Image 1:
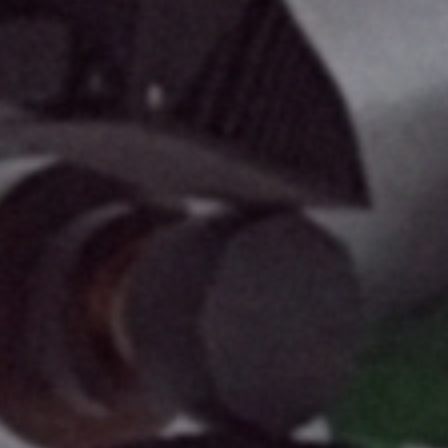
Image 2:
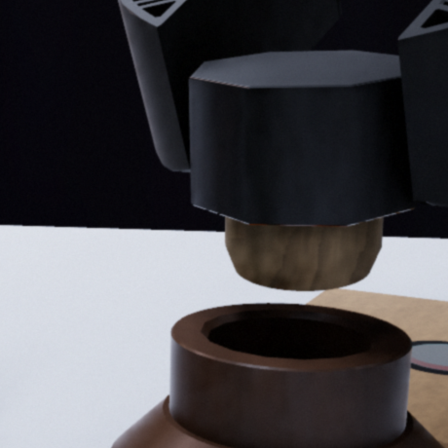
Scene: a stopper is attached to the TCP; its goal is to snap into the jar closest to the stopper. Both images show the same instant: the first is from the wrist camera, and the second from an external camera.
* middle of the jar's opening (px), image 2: [289, 332]
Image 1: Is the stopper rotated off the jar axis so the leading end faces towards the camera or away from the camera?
towards
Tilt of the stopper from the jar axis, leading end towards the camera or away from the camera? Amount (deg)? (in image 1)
towards, 7°
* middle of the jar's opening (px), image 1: [152, 313]
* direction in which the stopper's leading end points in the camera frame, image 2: [0.06, 0.94, 0.35]
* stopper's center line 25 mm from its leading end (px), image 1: [270, 321]
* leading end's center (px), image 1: [162, 316]
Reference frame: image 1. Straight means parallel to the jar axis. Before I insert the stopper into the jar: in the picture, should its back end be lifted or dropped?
Dropped
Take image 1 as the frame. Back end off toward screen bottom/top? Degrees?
Toward screen top, 2°
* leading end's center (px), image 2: [301, 268]
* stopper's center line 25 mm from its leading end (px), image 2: [305, 96]
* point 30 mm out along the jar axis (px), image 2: [299, 122]
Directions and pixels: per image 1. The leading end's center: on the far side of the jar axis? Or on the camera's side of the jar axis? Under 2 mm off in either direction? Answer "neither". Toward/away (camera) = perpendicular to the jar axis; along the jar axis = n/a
camera's side
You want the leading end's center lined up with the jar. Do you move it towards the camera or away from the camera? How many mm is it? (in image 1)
away, 3.5 mm
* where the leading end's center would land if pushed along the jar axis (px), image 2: [298, 326]
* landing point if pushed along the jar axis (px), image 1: [134, 313]
